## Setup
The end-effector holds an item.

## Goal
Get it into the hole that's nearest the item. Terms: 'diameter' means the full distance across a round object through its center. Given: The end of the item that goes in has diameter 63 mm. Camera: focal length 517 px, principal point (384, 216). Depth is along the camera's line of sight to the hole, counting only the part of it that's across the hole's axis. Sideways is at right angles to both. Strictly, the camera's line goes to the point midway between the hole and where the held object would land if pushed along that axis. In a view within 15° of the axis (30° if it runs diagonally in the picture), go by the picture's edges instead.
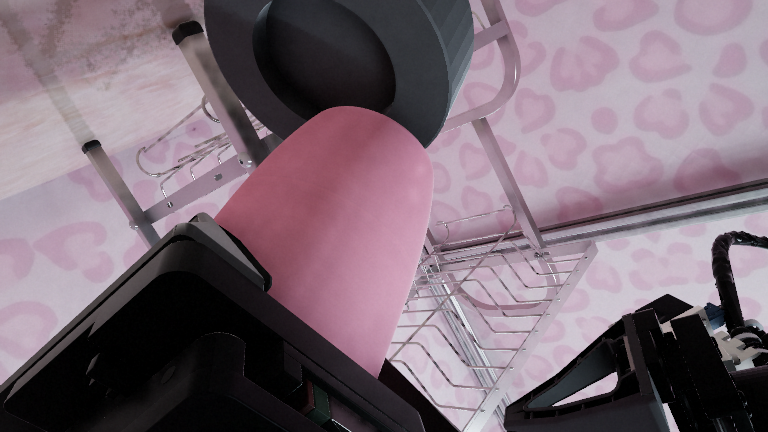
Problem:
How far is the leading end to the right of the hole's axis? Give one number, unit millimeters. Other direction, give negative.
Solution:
+36.8

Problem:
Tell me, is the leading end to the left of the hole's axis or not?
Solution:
No

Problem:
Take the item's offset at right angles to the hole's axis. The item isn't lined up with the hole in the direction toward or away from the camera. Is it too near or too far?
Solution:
Too far

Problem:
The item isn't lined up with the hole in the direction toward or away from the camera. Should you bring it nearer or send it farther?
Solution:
Nearer

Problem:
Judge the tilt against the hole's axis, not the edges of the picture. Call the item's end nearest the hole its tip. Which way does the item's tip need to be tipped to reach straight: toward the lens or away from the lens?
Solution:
Away from the lens, by 4°.

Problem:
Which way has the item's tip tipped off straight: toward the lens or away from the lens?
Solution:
Toward the lens, by 4°.
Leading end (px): (372, 155)
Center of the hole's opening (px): (322, 69)
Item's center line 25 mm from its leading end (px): (348, 198)
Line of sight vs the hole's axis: 44°
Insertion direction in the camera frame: [0.35, -0.72, 0.59]
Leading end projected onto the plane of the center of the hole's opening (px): (382, 137)
